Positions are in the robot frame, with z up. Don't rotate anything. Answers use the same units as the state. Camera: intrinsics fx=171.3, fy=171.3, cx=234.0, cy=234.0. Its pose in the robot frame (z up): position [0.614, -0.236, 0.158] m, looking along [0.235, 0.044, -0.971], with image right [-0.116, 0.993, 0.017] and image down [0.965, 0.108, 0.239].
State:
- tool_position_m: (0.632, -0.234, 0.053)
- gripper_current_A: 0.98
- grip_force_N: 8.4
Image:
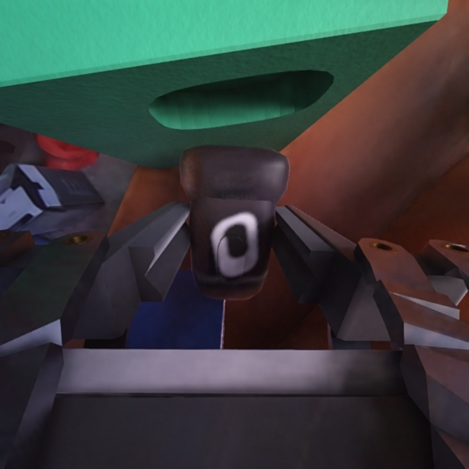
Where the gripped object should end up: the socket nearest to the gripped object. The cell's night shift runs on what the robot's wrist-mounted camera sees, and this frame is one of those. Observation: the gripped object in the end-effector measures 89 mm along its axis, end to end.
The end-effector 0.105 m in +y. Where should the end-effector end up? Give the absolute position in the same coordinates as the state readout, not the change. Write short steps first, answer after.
Now at (0.632, -0.234, 0.053)
Move by (0.000, 0.105, 0.000)
x: 0.632 + 0.000 = 0.632
y: -0.234 + 0.105 = -0.129
z: 0.053 + 0.000 = 0.053
Answer: (0.632, -0.129, 0.053)
